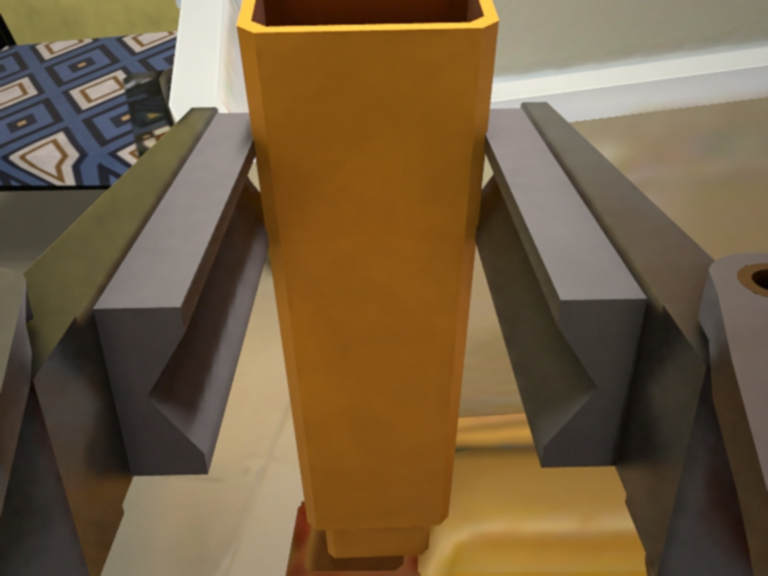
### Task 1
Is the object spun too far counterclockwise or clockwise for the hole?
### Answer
Counterclockwise
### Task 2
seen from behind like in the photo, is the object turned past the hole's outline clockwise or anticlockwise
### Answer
anticlockwise
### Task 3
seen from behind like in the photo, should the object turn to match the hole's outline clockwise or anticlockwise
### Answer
clockwise
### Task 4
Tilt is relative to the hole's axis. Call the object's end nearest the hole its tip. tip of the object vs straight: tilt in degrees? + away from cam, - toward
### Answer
+4°
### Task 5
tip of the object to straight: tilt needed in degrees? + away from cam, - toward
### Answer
-4°
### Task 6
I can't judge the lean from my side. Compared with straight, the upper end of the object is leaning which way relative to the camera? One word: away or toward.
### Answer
toward
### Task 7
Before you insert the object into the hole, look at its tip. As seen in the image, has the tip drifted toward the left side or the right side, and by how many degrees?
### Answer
The left side, 9 degrees
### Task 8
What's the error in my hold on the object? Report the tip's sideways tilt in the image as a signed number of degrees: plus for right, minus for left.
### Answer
-9°
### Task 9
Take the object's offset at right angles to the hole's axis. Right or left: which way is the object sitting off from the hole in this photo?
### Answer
right
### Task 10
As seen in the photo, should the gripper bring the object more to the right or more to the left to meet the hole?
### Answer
It should bring it more to the left.
